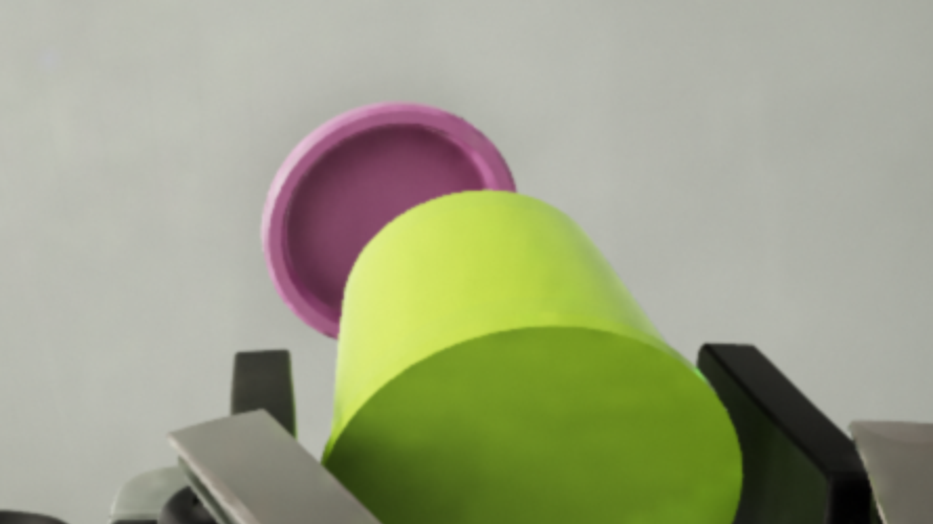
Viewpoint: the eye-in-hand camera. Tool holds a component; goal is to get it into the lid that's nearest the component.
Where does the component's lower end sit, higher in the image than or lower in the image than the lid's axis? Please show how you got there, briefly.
Leading end at (473, 299), lid at (393, 228)
Gap along the axis ≈ 66.1 mm
Pushed straight in, it lands at (385, 194)
Its miss has a component of 34.5 px toward the top of the picture
Scale that way ≈ 5.03 px/mm
Offset = 34.5 / 5.03 = 6.9 mm
Answer: Higher
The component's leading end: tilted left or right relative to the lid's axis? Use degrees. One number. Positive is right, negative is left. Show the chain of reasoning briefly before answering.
Leading end at (473, 299)
30 mm back along its center line: (516, 416)
If it were straight, that would be at (536, 375)
The difference has a component of 17.7 px left
At about 7.98 px/mm, that's 17.7 / 7.98 = 2.2 mm
Its tail end leans asin(2.2 / 30) = 4° that way, so its leading end points right
Answer: 4
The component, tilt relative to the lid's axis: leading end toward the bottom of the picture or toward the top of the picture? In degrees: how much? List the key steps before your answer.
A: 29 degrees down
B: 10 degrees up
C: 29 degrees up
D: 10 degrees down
Leading end at (473, 299)
30 mm back along its center line: (516, 416)
If it were straight, that would be at (536, 375)
The difference has a component of 41.2 px toward the bottom of the picture
At about 7.7 px/mm, that's 41.2 / 7.7 = 5.4 mm
Its tail end leans asin(5.4 / 30) = 10° that way, so its leading end points toward the top of the picture
Answer: B
